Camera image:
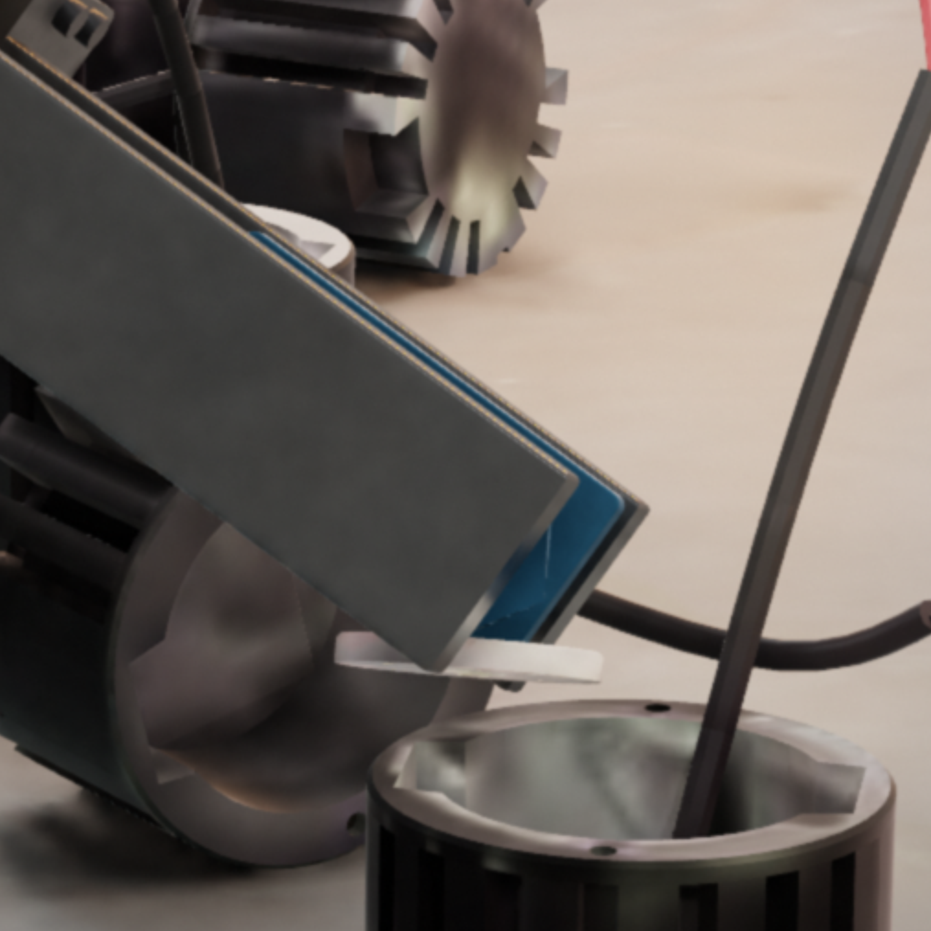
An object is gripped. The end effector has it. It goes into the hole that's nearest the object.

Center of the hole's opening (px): (630, 777)
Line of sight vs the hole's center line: 72 deg
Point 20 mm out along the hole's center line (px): (634, 576)
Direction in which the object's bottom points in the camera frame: [-0.08, 0.99, -0.08]
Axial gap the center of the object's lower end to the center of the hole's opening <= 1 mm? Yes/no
No
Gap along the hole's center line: 9 mm
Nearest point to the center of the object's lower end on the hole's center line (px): (632, 683)
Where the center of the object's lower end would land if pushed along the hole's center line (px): (466, 766)
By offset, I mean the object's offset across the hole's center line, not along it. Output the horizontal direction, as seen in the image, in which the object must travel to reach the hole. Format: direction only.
right
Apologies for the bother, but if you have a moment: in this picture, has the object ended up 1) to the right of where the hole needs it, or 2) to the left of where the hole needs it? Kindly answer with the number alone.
2
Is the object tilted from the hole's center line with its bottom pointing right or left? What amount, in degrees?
3 deg left
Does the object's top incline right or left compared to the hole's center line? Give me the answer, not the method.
Right
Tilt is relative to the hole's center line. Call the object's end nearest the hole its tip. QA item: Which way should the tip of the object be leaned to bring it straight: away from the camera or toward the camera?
The tip should be leaned 20° away from the camera.
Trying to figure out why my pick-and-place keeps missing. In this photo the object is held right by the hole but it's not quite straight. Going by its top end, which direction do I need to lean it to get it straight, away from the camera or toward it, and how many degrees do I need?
Toward the camera, 20°
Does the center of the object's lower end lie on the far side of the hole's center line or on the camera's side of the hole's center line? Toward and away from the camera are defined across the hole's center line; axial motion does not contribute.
Far side
